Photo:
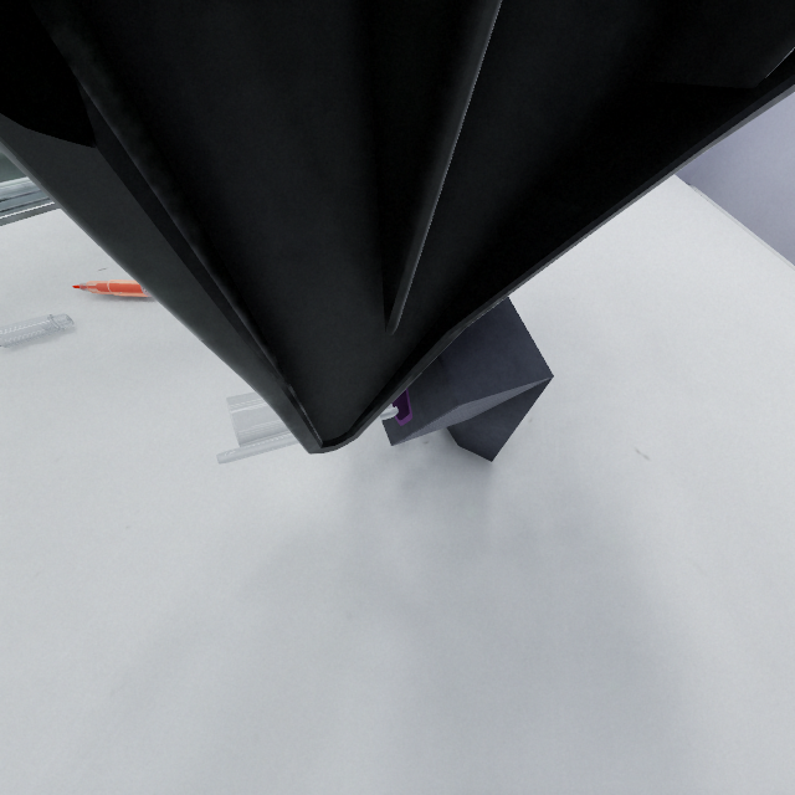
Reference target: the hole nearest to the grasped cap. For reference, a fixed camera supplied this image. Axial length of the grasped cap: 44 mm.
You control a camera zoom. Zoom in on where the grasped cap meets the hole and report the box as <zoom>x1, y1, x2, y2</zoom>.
<zoom>170, 190, 520, 540</zoom>
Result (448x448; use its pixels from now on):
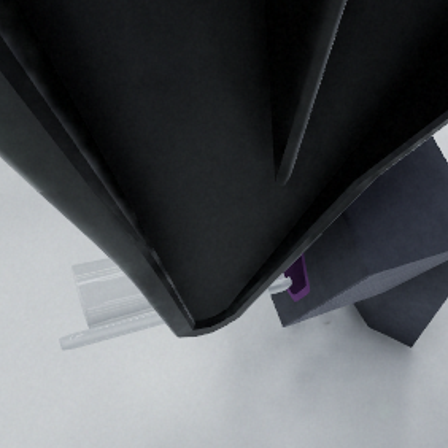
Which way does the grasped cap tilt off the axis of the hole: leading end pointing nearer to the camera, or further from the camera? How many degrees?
3° nearer
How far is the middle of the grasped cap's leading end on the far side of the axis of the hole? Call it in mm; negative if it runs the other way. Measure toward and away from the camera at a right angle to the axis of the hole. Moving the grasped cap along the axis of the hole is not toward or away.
0.8
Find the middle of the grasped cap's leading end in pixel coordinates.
x=276, y=257
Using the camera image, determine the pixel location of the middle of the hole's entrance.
x=285, y=255
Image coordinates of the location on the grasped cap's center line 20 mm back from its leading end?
x=191, y=278
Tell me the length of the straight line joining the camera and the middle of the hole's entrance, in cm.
8.1 cm
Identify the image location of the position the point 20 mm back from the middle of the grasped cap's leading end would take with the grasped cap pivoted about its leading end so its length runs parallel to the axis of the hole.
x=192, y=276
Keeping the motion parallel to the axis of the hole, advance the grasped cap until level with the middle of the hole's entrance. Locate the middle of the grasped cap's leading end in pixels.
x=283, y=255
